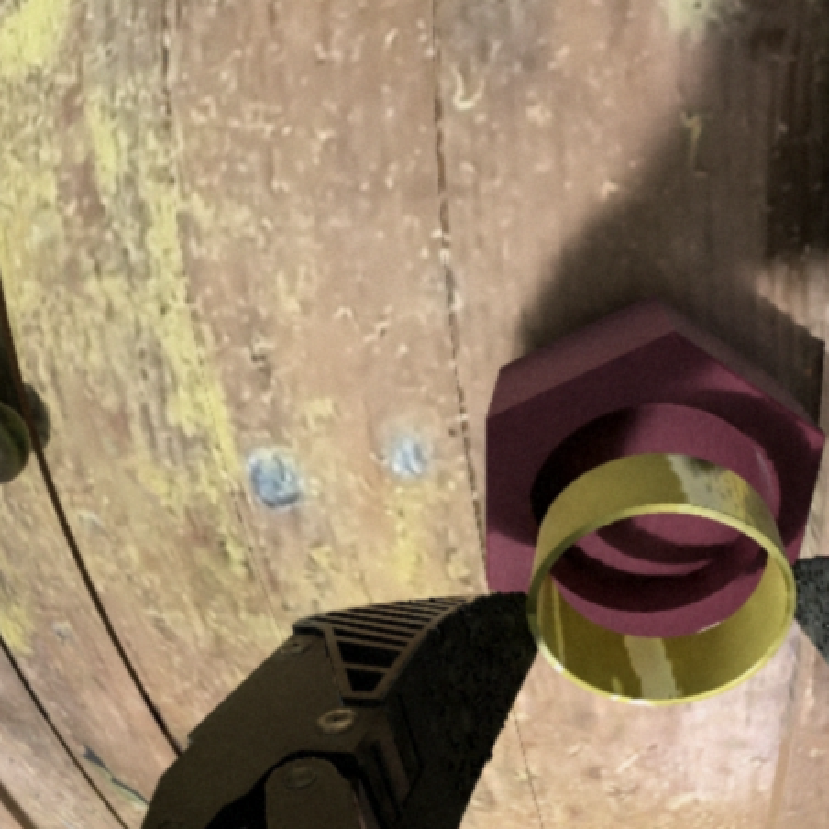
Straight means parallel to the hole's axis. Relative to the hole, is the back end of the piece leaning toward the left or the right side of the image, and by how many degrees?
Toward the left side, 5 degrees
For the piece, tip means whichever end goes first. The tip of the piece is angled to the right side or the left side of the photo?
It is angled to the right side.
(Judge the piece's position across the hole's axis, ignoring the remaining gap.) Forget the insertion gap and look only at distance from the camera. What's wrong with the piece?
Too far from the camera.
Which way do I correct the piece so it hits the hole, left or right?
right
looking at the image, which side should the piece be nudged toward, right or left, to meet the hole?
right
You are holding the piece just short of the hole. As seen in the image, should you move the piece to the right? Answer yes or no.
Yes
